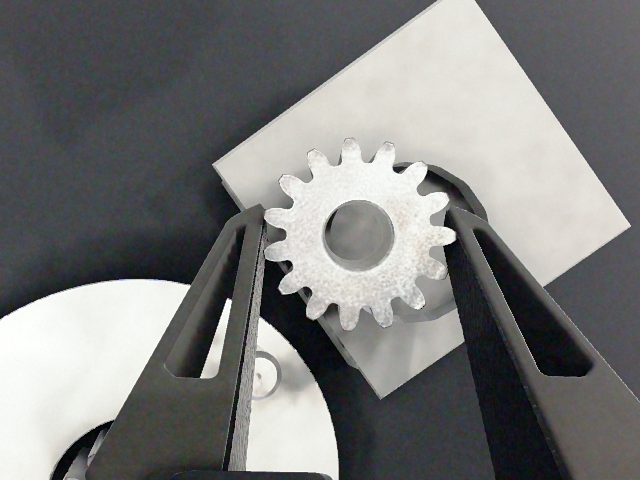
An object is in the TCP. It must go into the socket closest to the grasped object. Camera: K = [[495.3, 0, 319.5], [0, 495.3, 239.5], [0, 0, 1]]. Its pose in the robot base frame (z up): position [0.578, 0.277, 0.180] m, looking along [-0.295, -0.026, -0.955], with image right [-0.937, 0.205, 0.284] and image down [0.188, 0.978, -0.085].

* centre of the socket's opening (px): (410, 243)
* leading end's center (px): (352, 232)
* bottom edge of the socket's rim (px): (409, 323)
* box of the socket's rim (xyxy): [330, 163, 490, 323]
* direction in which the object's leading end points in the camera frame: [0.01, -0.04, 1.00]
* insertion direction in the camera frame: [0.02, -0.05, 1.00]

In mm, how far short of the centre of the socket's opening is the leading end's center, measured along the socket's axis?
Can't tell exactly from nearly end-on: about 1 to 16 mm. A look from the side would settle it.
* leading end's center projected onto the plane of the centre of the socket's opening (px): (350, 231)

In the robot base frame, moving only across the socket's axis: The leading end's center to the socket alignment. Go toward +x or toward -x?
-x

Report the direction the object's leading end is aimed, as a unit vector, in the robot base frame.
[-0.31, -0.06, -0.95]

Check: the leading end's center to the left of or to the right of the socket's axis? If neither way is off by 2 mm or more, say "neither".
left

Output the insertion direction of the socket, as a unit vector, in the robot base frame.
[-0.32, -0.07, -0.94]

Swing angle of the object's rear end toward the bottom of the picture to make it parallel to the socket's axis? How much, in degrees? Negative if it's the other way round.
0

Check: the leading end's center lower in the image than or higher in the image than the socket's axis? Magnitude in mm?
higher, 3 mm

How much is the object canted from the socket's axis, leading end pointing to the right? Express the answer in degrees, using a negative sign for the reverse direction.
-1
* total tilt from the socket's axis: 1°
